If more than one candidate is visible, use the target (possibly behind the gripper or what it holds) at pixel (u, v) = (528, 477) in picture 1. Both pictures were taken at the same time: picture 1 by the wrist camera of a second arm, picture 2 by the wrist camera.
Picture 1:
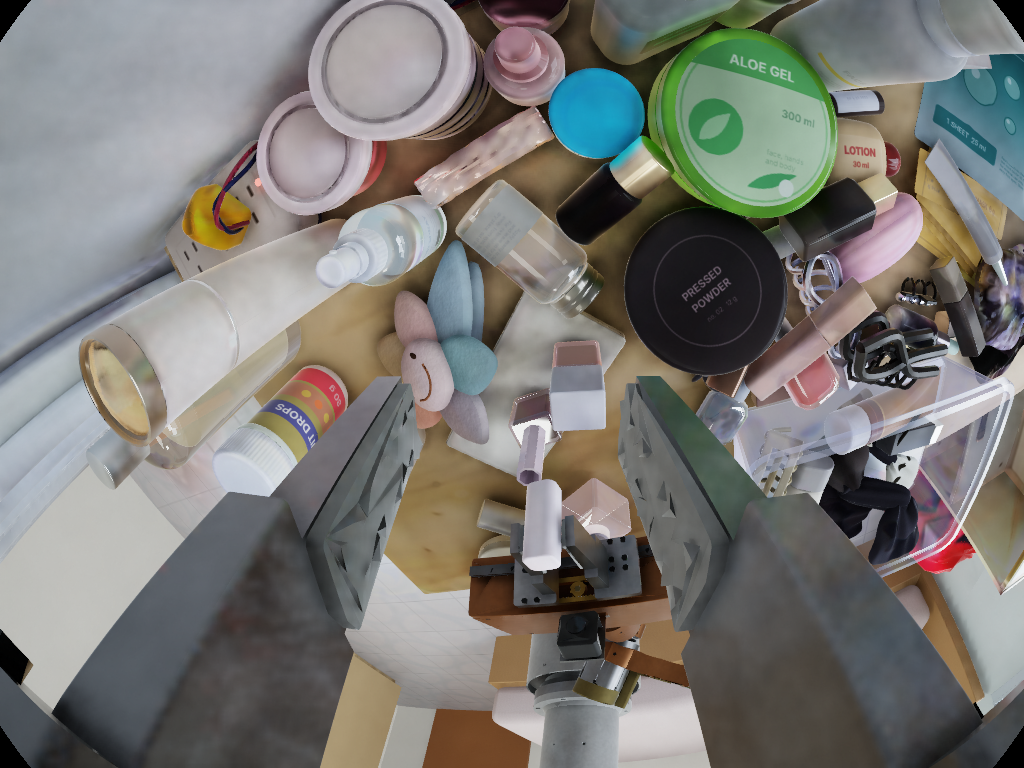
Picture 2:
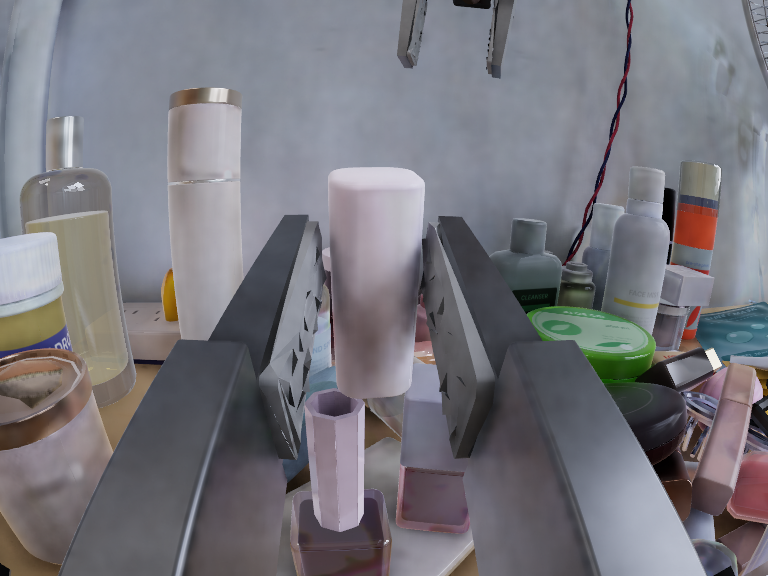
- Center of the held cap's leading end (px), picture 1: (544, 488)
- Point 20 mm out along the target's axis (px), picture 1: (525, 503)
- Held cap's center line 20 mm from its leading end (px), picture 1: (543, 521)
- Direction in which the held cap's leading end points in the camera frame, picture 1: [0.07, -0.66, 0.75]
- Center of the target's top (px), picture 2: (334, 403)
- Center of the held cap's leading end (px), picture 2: (372, 374)
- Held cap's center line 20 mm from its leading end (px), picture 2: (373, 294)
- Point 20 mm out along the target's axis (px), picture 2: (332, 324)
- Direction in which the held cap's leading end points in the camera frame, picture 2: [-0.02, 0.89, 0.45]
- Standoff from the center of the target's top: 9.1 mm
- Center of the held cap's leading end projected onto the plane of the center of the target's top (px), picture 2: (371, 408)
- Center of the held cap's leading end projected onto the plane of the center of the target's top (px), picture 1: (545, 477)
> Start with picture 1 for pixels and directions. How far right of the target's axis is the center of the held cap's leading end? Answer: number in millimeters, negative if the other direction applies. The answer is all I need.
8.9
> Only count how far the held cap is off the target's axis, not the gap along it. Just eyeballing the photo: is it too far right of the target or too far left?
It's too far right.
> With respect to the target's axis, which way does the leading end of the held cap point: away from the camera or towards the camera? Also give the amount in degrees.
11° towards
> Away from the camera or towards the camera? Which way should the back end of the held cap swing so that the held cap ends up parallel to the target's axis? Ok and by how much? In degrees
11° towards
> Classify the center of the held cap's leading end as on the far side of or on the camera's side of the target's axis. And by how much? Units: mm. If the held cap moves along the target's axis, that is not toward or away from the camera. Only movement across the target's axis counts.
1.6 mm to the camera's side
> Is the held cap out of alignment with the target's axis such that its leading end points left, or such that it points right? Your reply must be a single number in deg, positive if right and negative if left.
-3
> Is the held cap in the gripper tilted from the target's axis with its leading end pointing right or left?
Left
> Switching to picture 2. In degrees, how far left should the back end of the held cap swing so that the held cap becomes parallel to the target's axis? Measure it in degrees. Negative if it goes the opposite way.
-1
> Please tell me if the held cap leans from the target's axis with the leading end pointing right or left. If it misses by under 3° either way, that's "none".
none
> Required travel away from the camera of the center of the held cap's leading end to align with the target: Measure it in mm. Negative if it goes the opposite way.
2.2
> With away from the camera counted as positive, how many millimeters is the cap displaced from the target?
-2.2 mm
